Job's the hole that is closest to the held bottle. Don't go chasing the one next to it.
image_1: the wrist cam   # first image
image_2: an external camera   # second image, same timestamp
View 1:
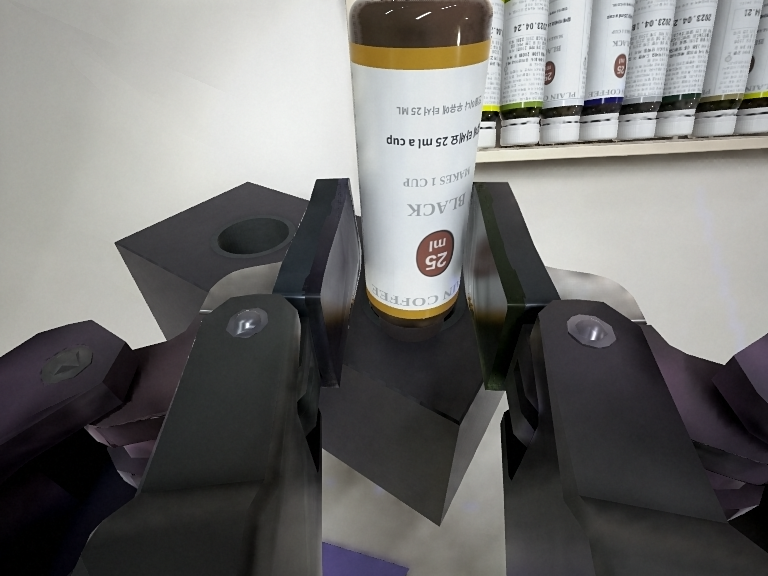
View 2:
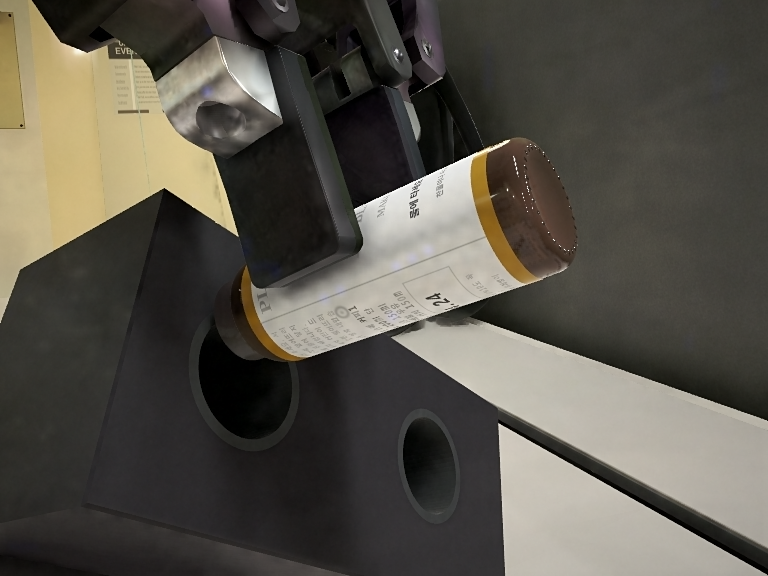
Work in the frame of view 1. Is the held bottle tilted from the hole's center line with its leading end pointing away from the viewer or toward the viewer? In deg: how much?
1 degree away
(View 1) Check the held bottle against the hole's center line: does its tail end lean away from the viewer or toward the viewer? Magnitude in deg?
1 degree toward
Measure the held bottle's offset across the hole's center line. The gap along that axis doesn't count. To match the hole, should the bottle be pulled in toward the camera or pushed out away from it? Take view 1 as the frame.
Pushed out
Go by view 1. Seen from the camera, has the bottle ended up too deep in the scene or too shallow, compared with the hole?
Too shallow
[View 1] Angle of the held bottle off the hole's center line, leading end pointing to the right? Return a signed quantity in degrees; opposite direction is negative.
+1
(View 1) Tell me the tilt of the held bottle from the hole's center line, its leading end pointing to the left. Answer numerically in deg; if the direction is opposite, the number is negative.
-1
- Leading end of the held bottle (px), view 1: [411, 317]
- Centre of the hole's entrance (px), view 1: [413, 297]
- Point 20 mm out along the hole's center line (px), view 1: [415, 242]
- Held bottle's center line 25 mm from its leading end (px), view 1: [413, 242]
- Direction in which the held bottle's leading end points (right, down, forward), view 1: [0.03, 0.77, 0.64]
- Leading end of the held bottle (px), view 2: [246, 319]
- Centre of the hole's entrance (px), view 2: [248, 376]
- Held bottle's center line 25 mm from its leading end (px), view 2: [334, 285]
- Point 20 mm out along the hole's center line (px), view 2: [317, 354]
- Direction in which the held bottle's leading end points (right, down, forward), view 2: [-0.80, 0.30, 0.52]
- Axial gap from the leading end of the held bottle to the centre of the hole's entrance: 2.7 mm
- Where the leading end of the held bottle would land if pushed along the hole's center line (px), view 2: [237, 323]
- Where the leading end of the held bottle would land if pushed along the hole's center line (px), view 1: [410, 324]
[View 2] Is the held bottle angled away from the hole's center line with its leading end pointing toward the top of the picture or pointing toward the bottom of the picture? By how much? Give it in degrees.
1 degree down
